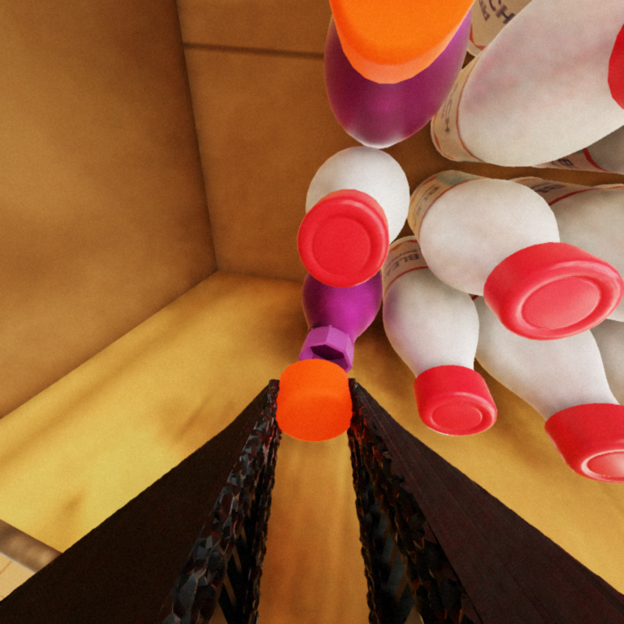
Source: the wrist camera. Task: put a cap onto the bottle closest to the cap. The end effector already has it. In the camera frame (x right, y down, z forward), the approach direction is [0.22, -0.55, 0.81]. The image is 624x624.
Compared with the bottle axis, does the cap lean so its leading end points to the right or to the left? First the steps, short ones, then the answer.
Leading end at [314, 386]
10 mm back along its center line: [314, 406]
If it were straight, that would be at [308, 407]
The difference has a component of 5.3 px to the right
At about 2.63 px/mm, that's 5.3 / 2.63 = 2.0 mm
Its tail end leans asin(2.0 / 10) = 12° that way, so its leading end points to the left
Answer: left
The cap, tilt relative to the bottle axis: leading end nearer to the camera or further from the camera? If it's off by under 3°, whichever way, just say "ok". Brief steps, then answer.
If it were straight, the cap would be seen about 53° from end-on
It's seen about 47° from end-on
Its tail end leans 53 - 47 = 6° nearer to the camera, so its leading end points further from the camera
Answer: further
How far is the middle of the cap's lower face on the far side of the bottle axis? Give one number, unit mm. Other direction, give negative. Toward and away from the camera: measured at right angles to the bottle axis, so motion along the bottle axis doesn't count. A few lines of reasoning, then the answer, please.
Leading end at [314, 386], bottle at [324, 362]
Gap along the axis ≈ 12.9 mm
Pushed straight on, it lands at [320, 364]
Its miss has a component of 3.0 px further from the camera
Scale that way ≈ 1.51 px/mm
Offset = 3.0 / 1.51 = 2.0 mm
Answer: +2.0
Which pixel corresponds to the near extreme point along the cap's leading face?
[320, 359]
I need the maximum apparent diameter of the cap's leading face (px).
72
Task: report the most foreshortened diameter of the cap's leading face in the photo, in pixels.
51
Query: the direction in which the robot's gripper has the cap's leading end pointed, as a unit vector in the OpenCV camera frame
[0.00, -0.49, 0.87]
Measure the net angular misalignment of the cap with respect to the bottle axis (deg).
13
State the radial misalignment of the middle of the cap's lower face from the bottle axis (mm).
2.6
